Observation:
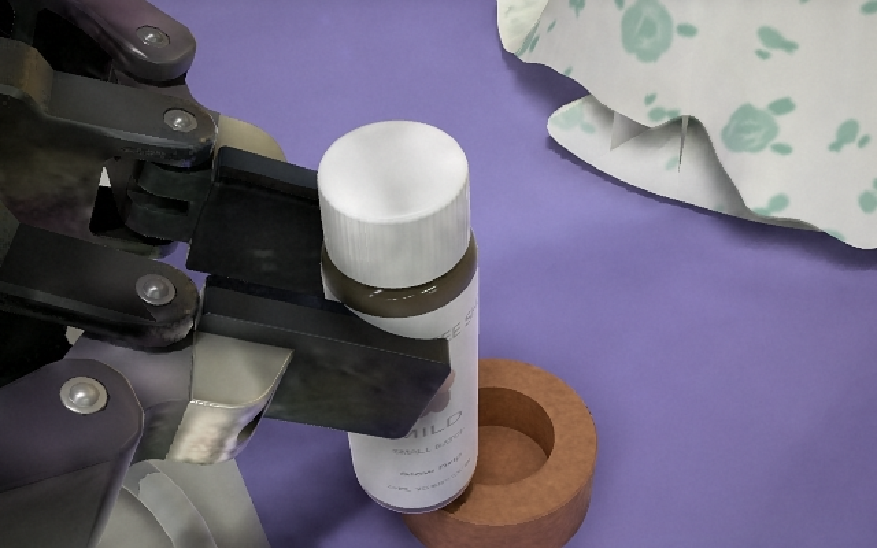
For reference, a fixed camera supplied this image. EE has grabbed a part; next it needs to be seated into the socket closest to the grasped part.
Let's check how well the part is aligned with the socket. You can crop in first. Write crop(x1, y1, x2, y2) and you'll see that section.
crop(140, 28, 660, 548)
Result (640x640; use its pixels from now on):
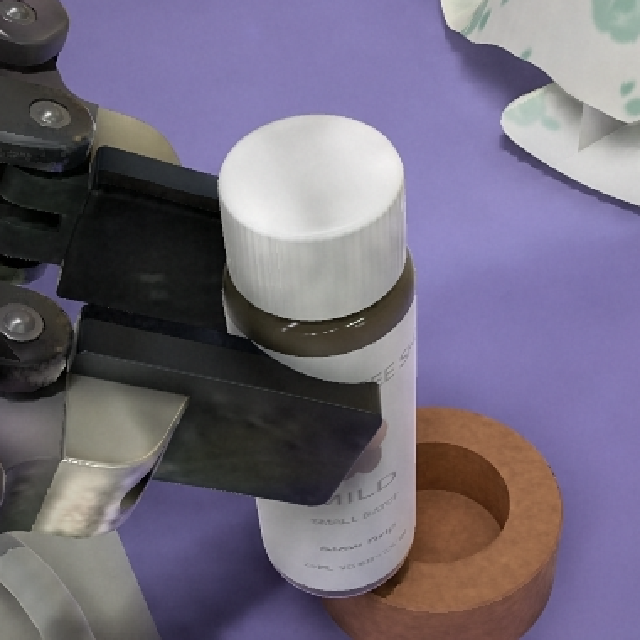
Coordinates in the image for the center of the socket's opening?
[434, 499]
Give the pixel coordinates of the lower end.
[339, 534]
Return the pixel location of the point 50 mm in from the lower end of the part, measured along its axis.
[322, 324]
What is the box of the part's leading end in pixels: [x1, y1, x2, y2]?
[265, 472, 413, 601]
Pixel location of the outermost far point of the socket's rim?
[432, 441]
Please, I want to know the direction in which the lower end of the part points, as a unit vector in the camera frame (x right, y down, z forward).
[0.03, 0.67, 0.74]
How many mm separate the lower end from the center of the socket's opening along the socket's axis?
7.1 mm
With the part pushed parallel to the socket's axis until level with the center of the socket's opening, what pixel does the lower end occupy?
[340, 560]
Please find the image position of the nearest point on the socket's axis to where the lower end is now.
[435, 473]
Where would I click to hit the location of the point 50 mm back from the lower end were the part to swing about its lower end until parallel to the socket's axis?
[325, 303]
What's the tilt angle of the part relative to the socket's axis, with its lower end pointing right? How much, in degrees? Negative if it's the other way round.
0
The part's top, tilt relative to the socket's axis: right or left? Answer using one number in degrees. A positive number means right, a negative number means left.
0
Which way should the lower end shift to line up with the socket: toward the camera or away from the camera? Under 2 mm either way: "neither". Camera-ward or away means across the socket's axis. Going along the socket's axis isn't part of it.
away
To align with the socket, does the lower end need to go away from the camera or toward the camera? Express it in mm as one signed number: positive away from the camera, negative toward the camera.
12.1
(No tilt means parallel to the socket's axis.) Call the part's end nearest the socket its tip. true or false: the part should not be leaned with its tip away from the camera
true
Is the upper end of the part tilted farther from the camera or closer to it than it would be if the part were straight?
closer
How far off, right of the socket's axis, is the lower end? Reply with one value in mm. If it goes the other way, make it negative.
-15.6
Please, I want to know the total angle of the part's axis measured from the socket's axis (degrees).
4°
